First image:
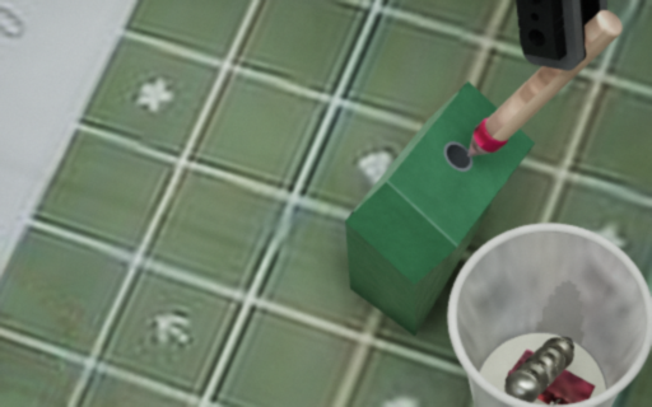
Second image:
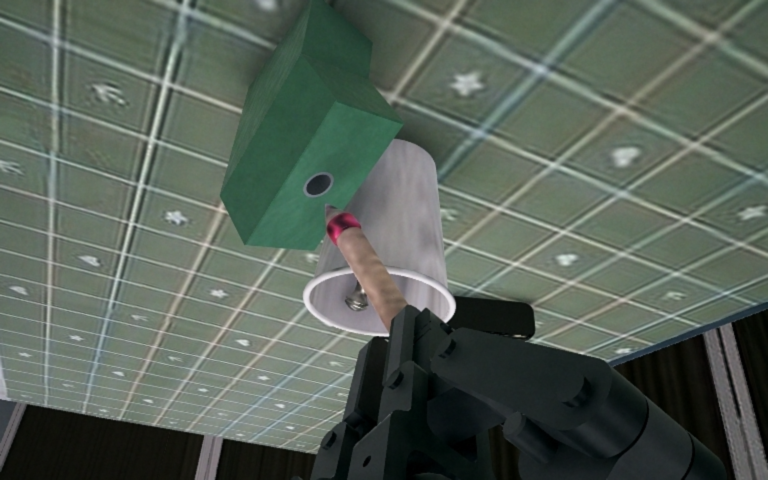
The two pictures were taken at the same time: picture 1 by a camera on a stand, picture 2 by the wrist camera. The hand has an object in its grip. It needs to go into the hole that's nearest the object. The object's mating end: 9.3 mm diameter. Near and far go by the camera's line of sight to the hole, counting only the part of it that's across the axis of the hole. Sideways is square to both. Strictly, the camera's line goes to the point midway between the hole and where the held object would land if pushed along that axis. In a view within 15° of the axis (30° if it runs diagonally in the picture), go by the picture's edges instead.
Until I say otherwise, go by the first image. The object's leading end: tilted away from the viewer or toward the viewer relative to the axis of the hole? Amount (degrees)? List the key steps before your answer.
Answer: If it were straight, the object would be seen about 47° from end-on
It's seen about 47° from end-on
Its rear end leans 47 - 47 = 0°
Answer: 0°
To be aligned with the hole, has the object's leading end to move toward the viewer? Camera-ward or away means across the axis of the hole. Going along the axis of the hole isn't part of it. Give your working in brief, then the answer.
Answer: The first image: leading end at (468, 155), hole at (458, 156)
The second image: leading end at (326, 204), hole at (318, 184)
Let g be the gap along the axis, d the offset away from the first image's camera, and s the offset downward in the first image
s ≈ 2.5 mm
In the first image it looks 3.0 mm out along the axis: 0.73 g + 0.68 d = 3.0
In the second image it looks 7.7 mm out along the axis: 0.77 g - 0.3 d + 0.57 s = 7.7
Solving: g = 7.0 mm, d = -3.1 mm
Answer: no
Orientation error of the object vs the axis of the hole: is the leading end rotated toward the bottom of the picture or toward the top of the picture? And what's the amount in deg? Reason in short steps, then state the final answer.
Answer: Leading end at (468, 155)
50 mm back along its center line: (543, 85)
If it were straight, that would be at (544, 86)
The difference has a component of 1.0 px toward the top of the picture
At about 2.8 px/mm, that's 1.0 / 2.8 = 0.4 mm
Its rear end leans asin(0.4 / 50) = 0° that way
Answer: 0°
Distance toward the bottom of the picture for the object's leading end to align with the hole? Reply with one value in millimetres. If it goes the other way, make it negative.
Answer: -2.5
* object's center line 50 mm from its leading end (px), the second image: (387, 301)
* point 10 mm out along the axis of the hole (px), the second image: (329, 202)
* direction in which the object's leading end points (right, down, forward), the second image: [-0.47, -0.70, 0.53]
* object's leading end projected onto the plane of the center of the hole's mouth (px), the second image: (318, 192)
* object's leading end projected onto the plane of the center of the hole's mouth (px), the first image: (458, 165)
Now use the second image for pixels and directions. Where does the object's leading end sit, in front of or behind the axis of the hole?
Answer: behind
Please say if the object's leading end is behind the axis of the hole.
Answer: yes
